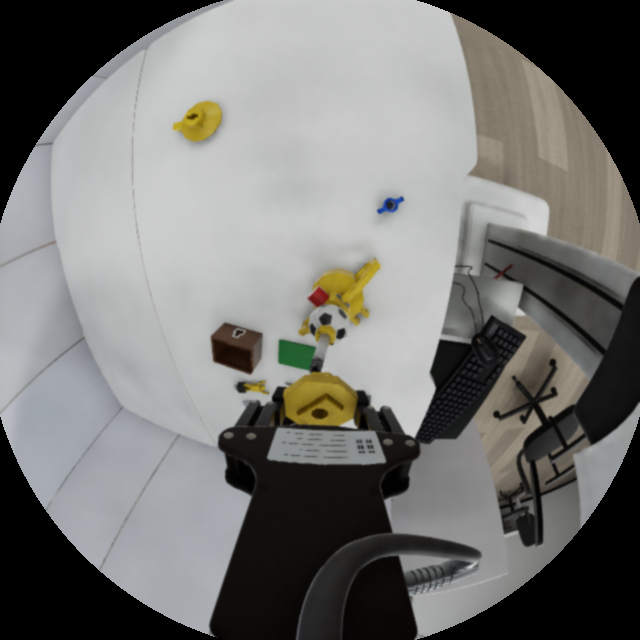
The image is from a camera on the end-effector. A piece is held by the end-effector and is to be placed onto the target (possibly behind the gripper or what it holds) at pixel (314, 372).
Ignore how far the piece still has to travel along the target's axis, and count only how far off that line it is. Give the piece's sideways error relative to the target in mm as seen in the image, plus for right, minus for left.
+7 mm
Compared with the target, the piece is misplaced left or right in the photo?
Right
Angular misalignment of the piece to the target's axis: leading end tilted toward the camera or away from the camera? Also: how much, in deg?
2 deg away
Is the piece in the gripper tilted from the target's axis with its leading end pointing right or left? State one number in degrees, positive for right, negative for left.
-9
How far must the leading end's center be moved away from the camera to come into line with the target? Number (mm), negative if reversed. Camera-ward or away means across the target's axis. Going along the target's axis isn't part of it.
3
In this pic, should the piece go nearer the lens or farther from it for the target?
Farther
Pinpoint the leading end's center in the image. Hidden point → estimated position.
(320, 386)
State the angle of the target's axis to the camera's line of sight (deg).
42
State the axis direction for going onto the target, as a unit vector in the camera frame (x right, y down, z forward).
[0.18, -0.46, 0.87]
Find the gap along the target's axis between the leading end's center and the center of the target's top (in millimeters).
17
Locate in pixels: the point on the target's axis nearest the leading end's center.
(310, 386)
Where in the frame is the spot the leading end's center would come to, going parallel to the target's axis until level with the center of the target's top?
(324, 371)
